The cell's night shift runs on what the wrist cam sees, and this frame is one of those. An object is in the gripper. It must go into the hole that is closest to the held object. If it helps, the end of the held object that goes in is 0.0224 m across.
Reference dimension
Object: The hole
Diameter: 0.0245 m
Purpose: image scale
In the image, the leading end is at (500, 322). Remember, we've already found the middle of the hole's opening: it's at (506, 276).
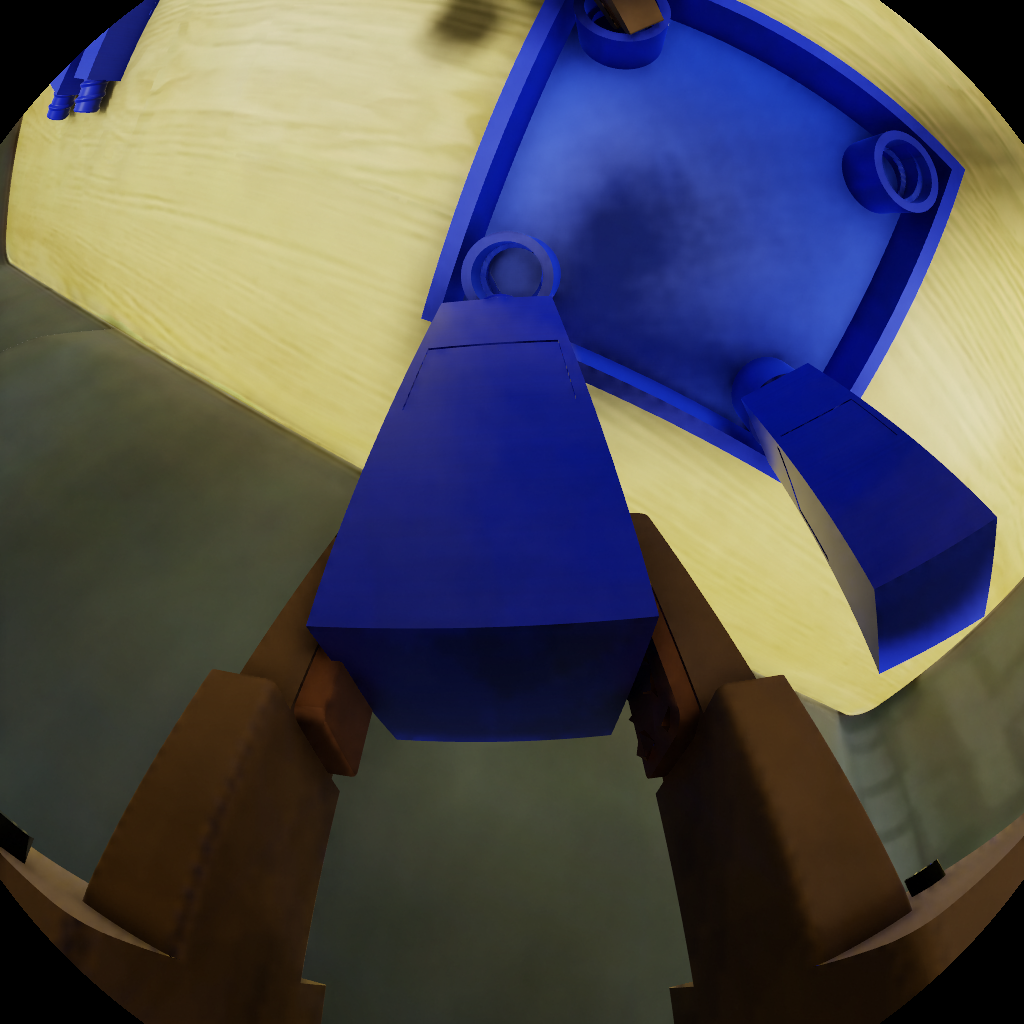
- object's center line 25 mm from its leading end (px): (499, 347)
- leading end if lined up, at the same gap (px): (502, 277)
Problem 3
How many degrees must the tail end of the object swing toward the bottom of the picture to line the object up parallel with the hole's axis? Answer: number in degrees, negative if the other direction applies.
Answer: -9
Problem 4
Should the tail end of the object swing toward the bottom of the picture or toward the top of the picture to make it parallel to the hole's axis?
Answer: up
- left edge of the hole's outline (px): (470, 276)
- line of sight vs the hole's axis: 12 deg
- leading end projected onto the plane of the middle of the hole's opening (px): (503, 319)
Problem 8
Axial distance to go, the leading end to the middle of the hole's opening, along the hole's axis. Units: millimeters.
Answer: Unclear from nearly end-on: about 0 to 16 mm. A look from the side would settle it.
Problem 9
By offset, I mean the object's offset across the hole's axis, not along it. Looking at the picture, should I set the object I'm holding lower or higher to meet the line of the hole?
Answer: higher
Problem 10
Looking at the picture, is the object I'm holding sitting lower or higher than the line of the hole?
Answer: lower
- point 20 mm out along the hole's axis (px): (491, 279)
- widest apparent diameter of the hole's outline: 72 px
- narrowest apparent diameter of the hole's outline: 70 px
